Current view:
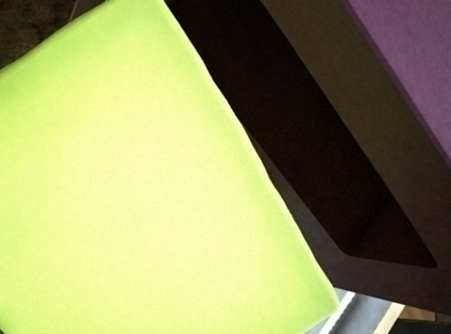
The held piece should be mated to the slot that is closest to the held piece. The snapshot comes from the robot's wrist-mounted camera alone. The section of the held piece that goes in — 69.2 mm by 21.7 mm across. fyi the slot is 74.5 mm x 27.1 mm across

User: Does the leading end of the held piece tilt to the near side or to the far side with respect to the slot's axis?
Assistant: Near side
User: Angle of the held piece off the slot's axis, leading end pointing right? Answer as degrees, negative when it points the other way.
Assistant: +12
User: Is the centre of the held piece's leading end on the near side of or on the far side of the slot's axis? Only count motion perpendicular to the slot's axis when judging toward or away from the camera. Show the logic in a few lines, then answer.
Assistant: Leading end at (243, 149), slot at (294, 133)
Gap along the axis ≈ 11.3 mm
Pushed straight in, it lands at (278, 113)
Its miss has a component of 3.9 px to the near side
Scale that way ≈ 2.91 px/mm
Offset = 3.9 / 2.91 = 1.3 mm
Answer: Near side
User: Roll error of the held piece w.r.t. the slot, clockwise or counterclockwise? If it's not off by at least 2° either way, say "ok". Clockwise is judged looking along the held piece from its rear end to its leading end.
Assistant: Clockwise
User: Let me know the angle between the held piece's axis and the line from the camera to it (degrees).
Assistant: 79°
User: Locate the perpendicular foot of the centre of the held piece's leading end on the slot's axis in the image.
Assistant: (260, 169)
